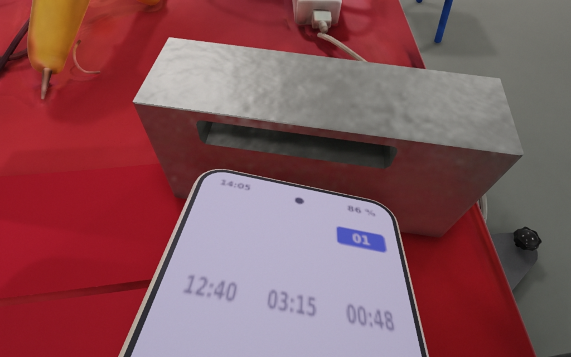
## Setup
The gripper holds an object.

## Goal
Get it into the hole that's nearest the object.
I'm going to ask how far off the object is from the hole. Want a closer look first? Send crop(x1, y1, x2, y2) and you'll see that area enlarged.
crop(180, 7, 530, 357)
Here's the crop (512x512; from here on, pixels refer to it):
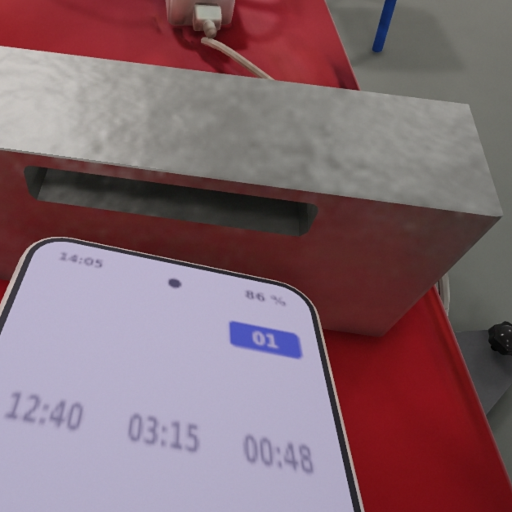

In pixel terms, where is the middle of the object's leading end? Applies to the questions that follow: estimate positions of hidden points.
x=172, y=269

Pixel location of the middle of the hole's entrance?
x=167, y=202

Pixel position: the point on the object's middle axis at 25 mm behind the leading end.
x=166, y=338

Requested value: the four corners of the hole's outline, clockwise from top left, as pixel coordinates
x=21, y=164, x=321, y=205, x=305, y=237, x=30, y=199

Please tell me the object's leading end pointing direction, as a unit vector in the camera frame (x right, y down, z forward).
[0.08, -0.64, 0.77]

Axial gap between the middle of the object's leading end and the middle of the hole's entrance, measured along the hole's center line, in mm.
19.1 mm

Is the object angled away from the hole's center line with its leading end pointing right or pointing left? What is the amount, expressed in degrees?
2.3 degrees left

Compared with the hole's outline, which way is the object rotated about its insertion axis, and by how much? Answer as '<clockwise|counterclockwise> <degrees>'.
clockwise 7.5

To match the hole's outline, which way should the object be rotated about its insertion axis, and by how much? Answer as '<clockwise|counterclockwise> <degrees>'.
counterclockwise 7.5

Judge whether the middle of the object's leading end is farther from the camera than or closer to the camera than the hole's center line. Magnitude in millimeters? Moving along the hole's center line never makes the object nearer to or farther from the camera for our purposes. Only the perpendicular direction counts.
6.0 mm farther

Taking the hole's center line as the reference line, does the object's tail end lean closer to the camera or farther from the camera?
Closer

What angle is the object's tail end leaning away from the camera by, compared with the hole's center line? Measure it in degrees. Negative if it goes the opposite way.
-16.1
